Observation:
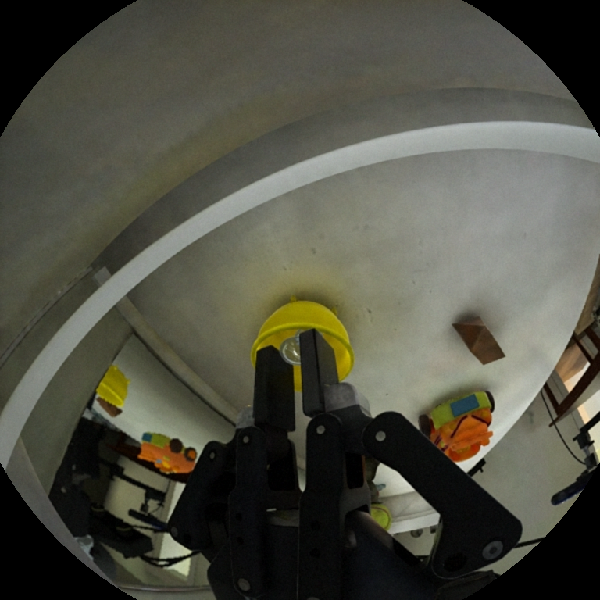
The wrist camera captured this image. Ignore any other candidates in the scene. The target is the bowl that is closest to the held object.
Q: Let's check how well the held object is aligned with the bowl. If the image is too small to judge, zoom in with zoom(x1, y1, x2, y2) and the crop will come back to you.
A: zoom(200, 230, 470, 500)
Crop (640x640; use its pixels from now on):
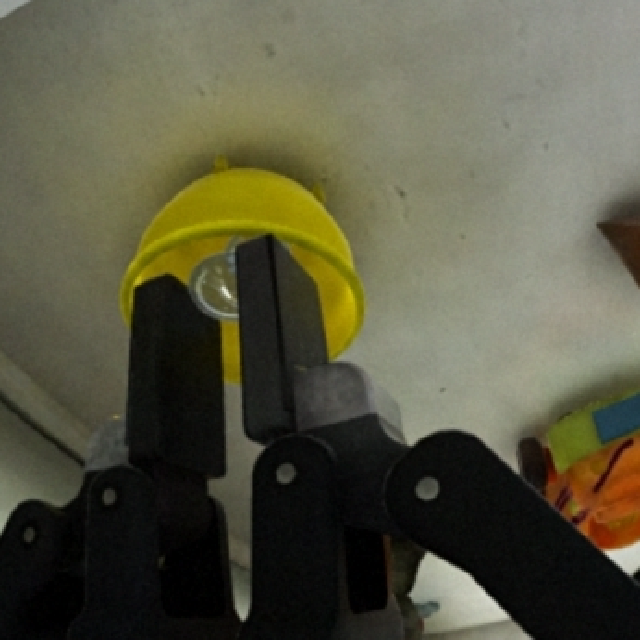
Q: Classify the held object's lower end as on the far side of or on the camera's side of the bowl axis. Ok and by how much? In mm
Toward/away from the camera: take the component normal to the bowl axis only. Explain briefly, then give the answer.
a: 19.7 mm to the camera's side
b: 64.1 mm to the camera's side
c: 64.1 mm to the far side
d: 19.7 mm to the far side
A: Leading end at x=236, y=273, bowl at x=242, y=320
Gap along the axis ≈ 3.4 mm
Pushed straight in, it lands at x=237, y=262
Its miss has a component of 57.2 px towards the camera
Scale that way ≈ 2.9 px/mm
Offset = 57.2 / 2.9 = 19.7 mm
Answer: a
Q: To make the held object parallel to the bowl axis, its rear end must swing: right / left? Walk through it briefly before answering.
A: Leading end at x=236, y=273
10 mm back along its center line: x=237, y=314
If it were straight, that would be at x=234, y=310
The difference has a component of 3.6 px right
At about 5.08 px/mm, that's 3.6 / 5.08 = 0.7 mm
Its rear end leans asin(0.7 / 10) = 4° that way, so its leading end points left
Answer: left
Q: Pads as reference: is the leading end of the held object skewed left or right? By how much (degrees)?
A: 0°
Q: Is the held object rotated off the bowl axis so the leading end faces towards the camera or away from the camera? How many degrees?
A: towards, 7°
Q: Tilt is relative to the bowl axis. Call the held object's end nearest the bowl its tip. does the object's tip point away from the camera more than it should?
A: no
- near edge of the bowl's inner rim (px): x=248, y=237
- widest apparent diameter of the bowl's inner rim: 226 px
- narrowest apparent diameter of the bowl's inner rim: 142 px
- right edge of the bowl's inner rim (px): x=355, y=324
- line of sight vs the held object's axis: 53°
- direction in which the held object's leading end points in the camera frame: [-0.02, -0.67, 0.74]
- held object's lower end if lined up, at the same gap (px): x=241, y=331
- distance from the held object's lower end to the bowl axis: 19.8 mm
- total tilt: 8°
